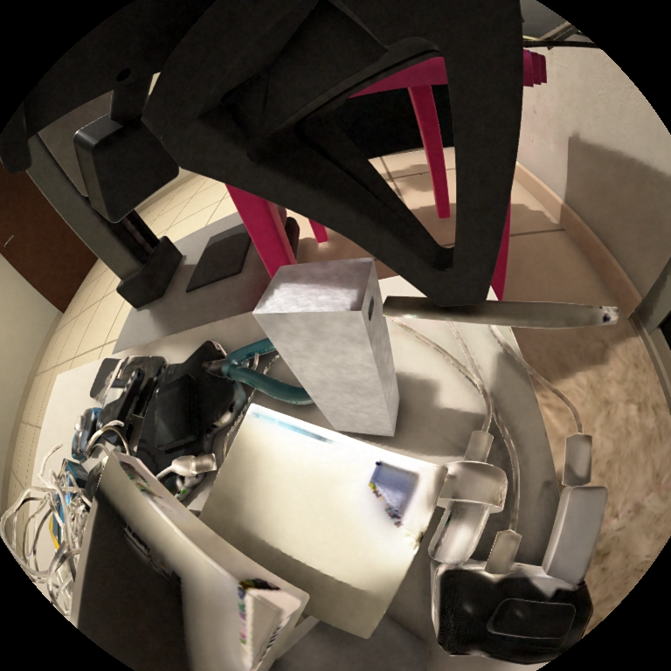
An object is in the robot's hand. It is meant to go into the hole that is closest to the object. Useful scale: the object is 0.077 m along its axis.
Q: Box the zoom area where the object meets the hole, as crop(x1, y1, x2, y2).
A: crop(360, 240, 480, 360)
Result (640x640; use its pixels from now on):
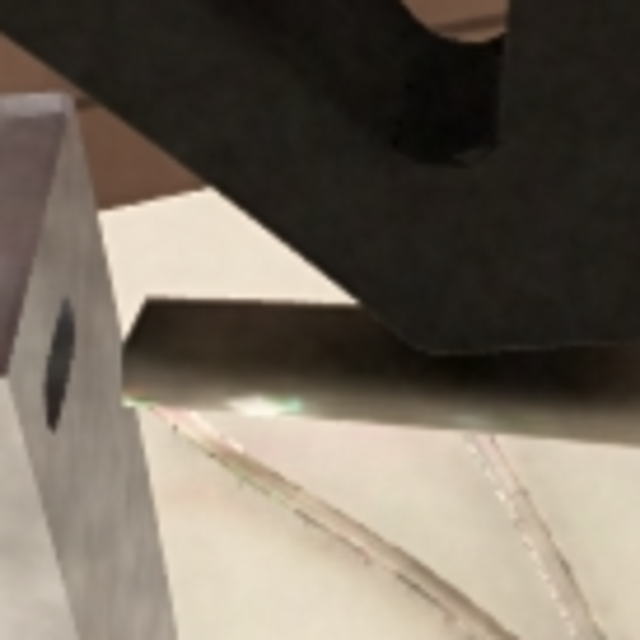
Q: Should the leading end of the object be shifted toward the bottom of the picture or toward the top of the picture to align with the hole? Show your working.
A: Leading end at x=121, y=350, hole at x=60, y=363
Gap along the axis ≈ 3.2 mm
Pushed straight in, it lands at x=66, y=351
Its miss has a component of 11.9 px toward the top of the picture
Scale that way ≈ 17.66 px/mm
Offset = 11.9 / 17.66 = 0.7 mm
So: Down
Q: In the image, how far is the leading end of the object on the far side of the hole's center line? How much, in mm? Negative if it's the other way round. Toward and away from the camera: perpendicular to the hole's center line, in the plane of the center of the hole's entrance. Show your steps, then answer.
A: Leading end at x=121, y=350, hole at x=60, y=363
Gap along the axis ≈ 3.2 mm
Pushed straight in, it lands at x=66, y=351
Its miss has a component of 6.9 px to the far side
Scale that way ≈ 3.94 px/mm
Offset = 6.9 / 3.94 = 1.8 mm
So: 1.8
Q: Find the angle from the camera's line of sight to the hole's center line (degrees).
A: 77°
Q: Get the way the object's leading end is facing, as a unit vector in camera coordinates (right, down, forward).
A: [-0.91, -0.05, 0.42]
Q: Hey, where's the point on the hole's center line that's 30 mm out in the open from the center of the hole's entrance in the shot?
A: x=601, y=362
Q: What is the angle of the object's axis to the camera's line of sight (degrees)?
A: 75°
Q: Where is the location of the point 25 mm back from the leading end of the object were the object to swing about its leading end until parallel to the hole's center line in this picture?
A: x=564, y=349
